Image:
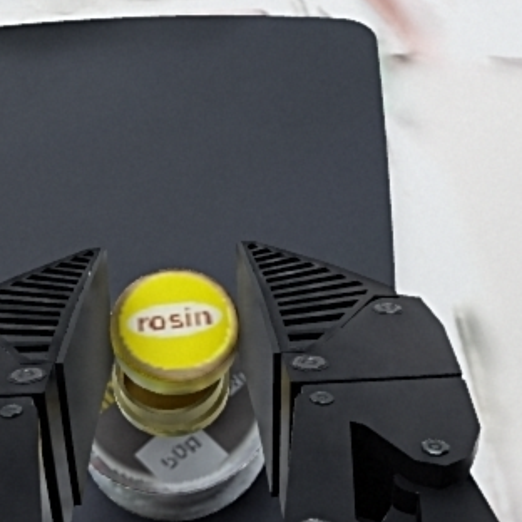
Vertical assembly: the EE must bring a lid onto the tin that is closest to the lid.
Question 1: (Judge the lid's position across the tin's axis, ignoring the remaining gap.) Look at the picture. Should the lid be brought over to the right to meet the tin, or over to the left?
left

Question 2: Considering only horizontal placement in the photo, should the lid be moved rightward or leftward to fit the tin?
It should be moved leftward.

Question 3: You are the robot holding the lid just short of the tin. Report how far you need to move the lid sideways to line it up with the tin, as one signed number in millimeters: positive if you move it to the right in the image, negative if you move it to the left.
-2.4 mm

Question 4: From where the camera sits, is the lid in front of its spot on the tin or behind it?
behind

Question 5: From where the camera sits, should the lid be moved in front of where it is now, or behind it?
in front
